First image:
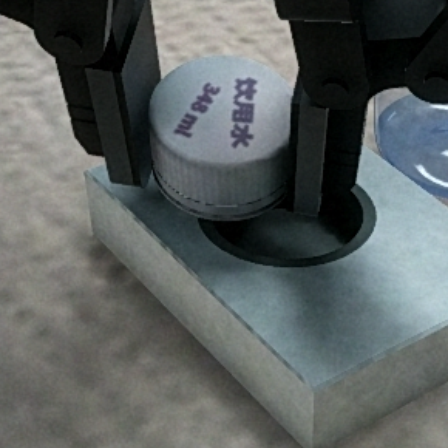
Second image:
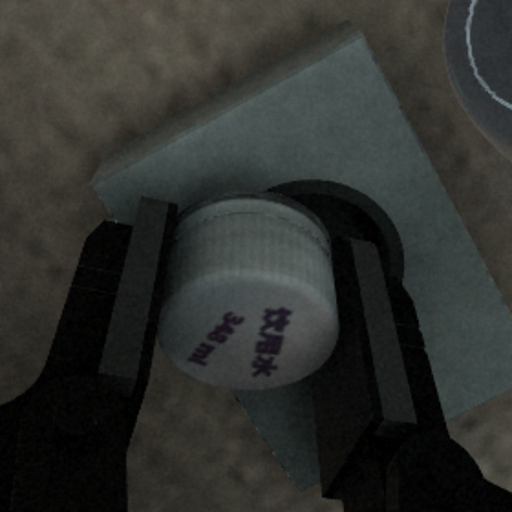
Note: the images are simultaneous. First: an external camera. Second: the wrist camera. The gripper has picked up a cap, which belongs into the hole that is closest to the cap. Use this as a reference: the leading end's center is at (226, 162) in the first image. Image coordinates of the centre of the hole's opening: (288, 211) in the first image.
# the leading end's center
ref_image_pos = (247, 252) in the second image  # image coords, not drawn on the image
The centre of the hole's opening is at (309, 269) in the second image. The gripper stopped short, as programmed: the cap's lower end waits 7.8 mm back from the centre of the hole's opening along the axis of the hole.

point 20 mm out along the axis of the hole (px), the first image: (288, 133)
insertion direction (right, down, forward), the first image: [-0.12, 0.74, 0.66]
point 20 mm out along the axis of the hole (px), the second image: (320, 328)
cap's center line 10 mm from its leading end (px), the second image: (246, 295)
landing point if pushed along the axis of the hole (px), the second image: (247, 233)
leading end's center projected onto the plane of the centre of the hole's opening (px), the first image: (227, 192)

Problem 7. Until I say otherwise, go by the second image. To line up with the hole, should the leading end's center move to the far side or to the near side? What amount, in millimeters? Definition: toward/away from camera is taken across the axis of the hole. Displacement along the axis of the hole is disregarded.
9.6 mm to the far side

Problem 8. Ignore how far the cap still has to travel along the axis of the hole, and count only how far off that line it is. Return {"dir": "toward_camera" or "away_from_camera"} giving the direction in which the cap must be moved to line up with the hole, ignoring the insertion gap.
{"dir": "away_from_camera"}

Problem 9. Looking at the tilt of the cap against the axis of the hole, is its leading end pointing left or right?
right

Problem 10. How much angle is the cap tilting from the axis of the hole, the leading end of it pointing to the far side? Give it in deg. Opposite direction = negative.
-18

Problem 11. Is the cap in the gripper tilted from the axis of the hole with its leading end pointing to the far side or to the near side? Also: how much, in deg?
18° to the near side

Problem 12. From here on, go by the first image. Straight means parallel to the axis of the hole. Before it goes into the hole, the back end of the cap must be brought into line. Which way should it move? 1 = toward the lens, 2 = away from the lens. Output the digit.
2

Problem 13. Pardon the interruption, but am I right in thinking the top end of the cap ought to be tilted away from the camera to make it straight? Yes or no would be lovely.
Yes
